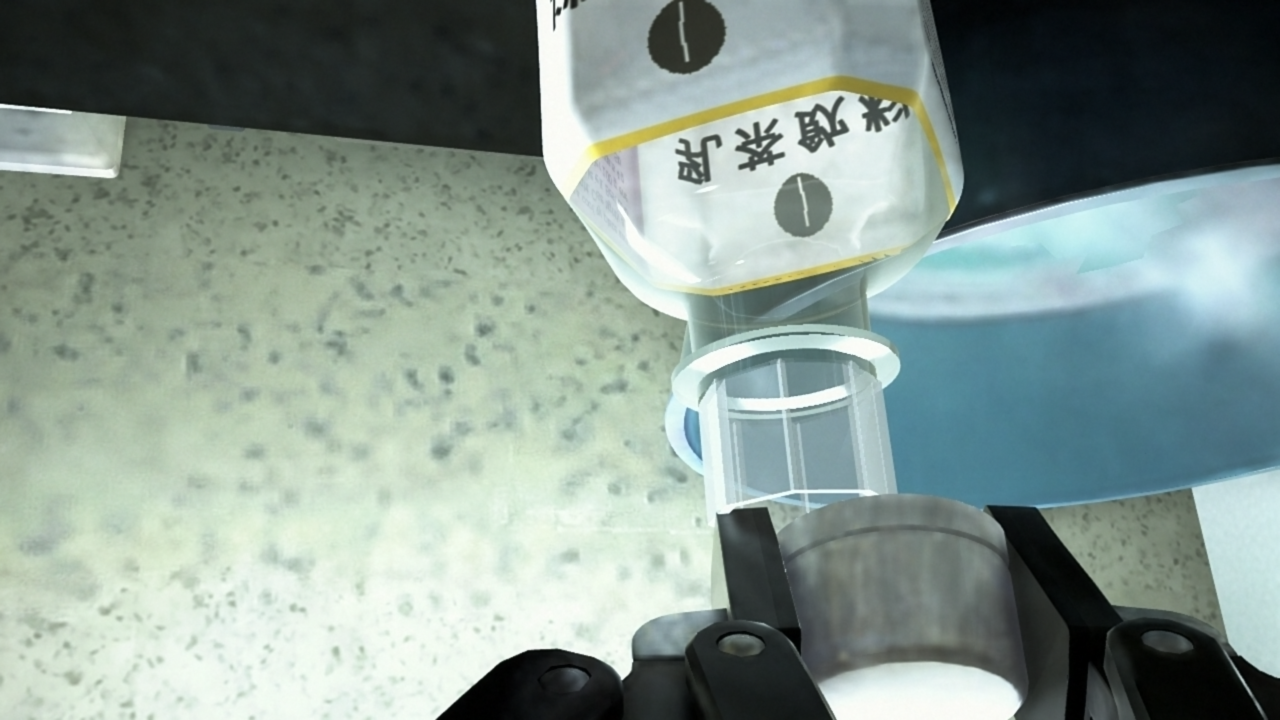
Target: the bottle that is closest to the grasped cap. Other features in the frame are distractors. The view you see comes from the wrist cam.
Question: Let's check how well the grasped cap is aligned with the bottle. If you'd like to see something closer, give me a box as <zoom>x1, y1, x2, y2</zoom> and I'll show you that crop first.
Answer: <zoom>560, 130, 1150, 720</zoom>
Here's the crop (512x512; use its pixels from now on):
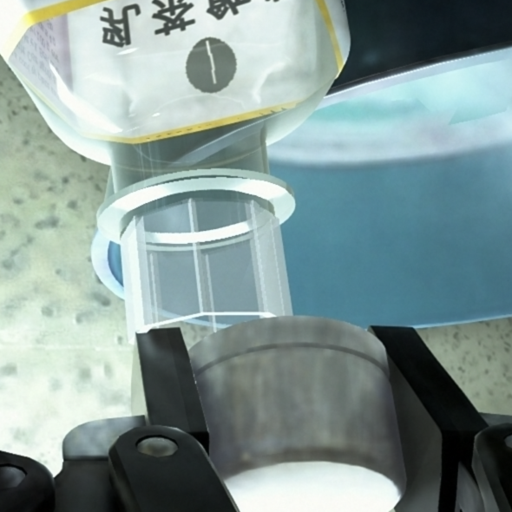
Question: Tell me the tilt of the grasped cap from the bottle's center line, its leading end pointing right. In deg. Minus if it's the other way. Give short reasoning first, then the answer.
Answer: Leading end at (280, 363)
20 mm back along its center line: (296, 489)
If it were straight, that would be at (299, 496)
The difference has a component of 3.0 px left
At about 6.96 px/mm, that's 3.0 / 6.96 = 0.4 mm
Its back end leans asin(0.4 / 20) = 1° that way, so its leading end points right
Final answer: 1
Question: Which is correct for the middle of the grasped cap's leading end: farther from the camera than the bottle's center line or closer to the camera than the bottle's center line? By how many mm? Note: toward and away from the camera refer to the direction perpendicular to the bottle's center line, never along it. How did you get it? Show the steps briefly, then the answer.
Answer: Leading end at (280, 363), bottle at (210, 334)
Gap along the axis ≈ 6.4 mm
Pushed straight on, it lands at (275, 323)
Its miss has a component of 4.0 px closer to the camera
Scale that way ≈ 1.59 px/mm
Offset = 4.0 / 1.59 = 2.5 mm
Final answer: Closer, 2.5 mm
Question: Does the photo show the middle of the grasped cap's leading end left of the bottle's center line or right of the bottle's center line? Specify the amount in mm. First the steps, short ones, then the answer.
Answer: Leading end at (280, 363), bottle at (210, 334)
Gap along the axis ≈ 6.4 mm
Pushed straight on, it lands at (275, 323)
Its miss has a component of 65.7 px right
Scale that way ≈ 6.34 px/mm
Offset = 65.7 / 6.34 = 10.4 mm
Final answer: Right, 10.4 mm
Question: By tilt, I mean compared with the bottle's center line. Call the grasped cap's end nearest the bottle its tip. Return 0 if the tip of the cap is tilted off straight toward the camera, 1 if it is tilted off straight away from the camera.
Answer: 1
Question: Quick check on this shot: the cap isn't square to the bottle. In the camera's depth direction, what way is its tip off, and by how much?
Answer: Away from the camera, 13°
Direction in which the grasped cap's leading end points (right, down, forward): [0.01, -0.82, 0.58]
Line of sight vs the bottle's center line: 76°
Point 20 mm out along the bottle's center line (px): (224, 460)
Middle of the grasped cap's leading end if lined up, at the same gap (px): (214, 373)
